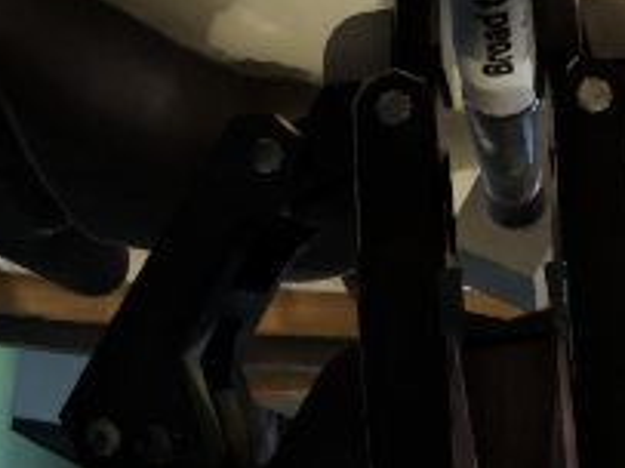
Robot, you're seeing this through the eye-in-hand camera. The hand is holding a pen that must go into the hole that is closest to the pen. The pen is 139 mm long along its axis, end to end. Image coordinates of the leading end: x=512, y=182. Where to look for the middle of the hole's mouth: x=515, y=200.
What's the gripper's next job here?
Tilt the pen's back end 3° away from the viewer, pivoting on its leading end. Move the pen 8 mm away from the viewer. Then push it straight in.
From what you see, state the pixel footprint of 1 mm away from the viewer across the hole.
2.8
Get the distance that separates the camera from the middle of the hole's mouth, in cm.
25.8 cm
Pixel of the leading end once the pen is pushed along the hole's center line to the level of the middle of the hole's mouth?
x=517, y=222
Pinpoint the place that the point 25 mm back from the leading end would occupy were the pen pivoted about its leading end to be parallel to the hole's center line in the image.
x=506, y=135
